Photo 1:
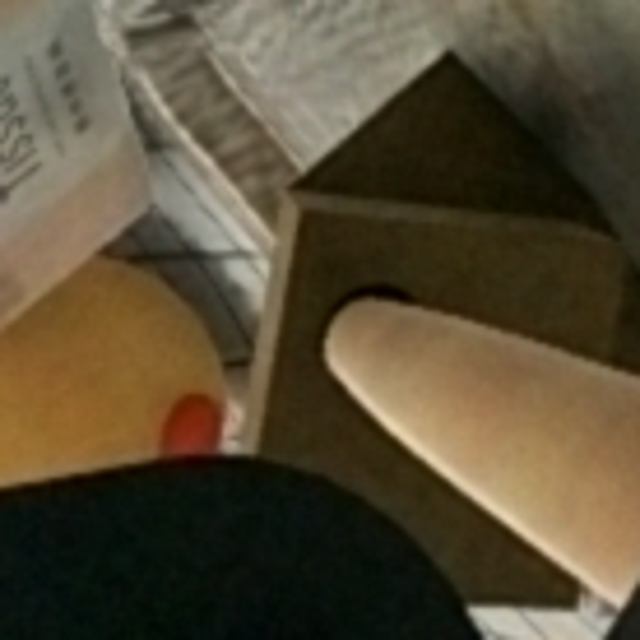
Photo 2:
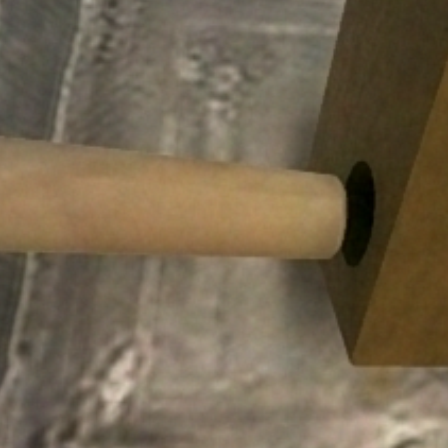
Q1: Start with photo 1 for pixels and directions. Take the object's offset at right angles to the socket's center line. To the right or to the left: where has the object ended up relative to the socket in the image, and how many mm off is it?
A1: To the left, 2 mm
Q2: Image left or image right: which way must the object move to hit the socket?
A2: Image right
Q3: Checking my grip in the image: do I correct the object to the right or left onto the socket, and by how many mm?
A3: Right, 2 mm
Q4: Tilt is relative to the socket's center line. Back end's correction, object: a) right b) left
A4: b
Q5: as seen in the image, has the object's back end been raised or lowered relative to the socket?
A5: it's been raised.
